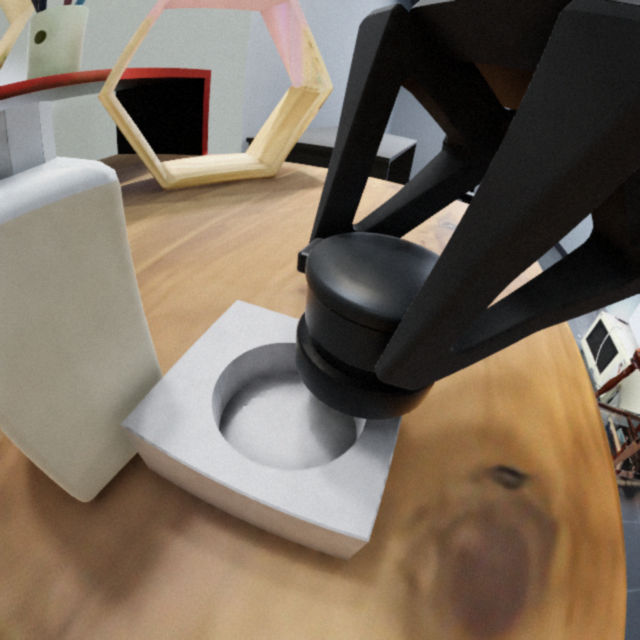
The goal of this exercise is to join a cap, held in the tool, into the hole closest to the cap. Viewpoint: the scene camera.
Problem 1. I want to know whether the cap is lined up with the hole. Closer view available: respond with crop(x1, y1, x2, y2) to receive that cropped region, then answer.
crop(210, 180, 600, 570)
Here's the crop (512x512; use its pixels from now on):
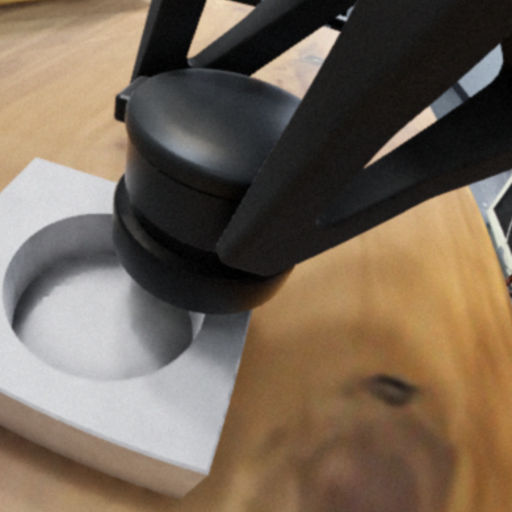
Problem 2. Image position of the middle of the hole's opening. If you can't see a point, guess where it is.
(105, 284)
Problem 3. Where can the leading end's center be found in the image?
(203, 239)
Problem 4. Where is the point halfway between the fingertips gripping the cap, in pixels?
(188, 176)
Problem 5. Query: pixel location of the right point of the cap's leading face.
(291, 254)
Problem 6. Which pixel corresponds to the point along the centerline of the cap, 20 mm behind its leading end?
(221, 172)
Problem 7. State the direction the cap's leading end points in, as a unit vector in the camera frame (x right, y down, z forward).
[-0.10, 0.78, 0.62]
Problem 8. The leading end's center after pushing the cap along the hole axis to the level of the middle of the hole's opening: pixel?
(200, 249)
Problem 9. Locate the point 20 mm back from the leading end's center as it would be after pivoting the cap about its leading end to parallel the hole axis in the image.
(222, 172)
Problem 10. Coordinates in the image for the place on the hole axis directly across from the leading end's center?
(105, 274)
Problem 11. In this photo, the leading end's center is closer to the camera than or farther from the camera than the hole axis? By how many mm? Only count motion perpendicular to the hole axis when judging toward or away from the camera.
16.2 mm farther
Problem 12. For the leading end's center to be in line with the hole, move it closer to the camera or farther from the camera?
Closer
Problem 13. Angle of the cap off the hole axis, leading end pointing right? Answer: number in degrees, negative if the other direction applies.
0.2
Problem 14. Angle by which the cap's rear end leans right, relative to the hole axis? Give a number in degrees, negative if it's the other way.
-0.2
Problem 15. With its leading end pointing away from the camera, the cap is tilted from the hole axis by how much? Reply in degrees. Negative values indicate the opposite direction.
0.2
